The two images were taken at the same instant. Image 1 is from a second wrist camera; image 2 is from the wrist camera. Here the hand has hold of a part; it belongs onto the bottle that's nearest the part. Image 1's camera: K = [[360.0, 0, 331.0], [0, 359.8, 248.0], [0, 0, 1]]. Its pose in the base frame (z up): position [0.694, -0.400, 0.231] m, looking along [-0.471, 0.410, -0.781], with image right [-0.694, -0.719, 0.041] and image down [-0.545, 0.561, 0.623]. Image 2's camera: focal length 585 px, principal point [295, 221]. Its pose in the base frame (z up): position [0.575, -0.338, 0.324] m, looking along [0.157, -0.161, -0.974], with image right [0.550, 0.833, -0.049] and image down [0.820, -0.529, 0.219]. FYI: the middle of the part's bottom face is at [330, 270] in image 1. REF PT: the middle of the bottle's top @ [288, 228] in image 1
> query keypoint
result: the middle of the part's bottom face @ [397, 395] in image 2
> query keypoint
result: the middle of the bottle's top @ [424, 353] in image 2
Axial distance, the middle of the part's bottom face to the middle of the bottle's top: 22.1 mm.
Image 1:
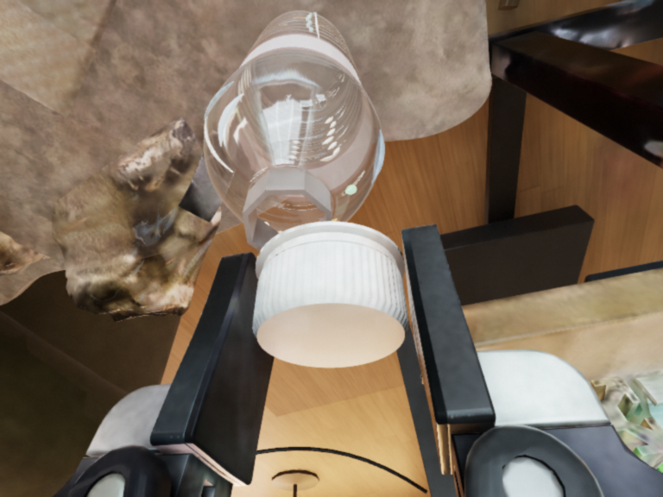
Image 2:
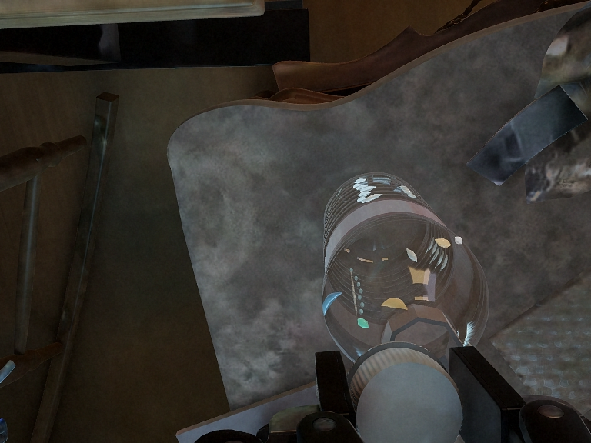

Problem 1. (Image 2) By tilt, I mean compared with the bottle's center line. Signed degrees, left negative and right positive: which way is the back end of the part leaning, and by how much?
+7°
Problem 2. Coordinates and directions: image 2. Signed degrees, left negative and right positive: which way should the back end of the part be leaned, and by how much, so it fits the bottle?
-7°
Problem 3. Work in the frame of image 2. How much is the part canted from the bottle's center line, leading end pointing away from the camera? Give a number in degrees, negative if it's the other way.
+10
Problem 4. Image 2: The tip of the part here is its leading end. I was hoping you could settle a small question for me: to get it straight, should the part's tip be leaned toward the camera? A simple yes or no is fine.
Yes
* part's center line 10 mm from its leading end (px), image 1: [330, 313]
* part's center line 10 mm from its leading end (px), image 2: [404, 407]
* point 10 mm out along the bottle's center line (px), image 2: [429, 368]
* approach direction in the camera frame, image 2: [0.05, -0.22, 0.97]
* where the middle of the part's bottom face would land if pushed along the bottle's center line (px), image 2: [388, 360]
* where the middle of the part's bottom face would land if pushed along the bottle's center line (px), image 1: [326, 212]
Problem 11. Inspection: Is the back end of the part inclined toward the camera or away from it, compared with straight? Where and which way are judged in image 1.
The back end is inclined 12° away from the camera.
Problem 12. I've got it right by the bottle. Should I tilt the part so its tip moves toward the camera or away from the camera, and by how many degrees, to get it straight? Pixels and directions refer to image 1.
Tip away from the camera, 12°
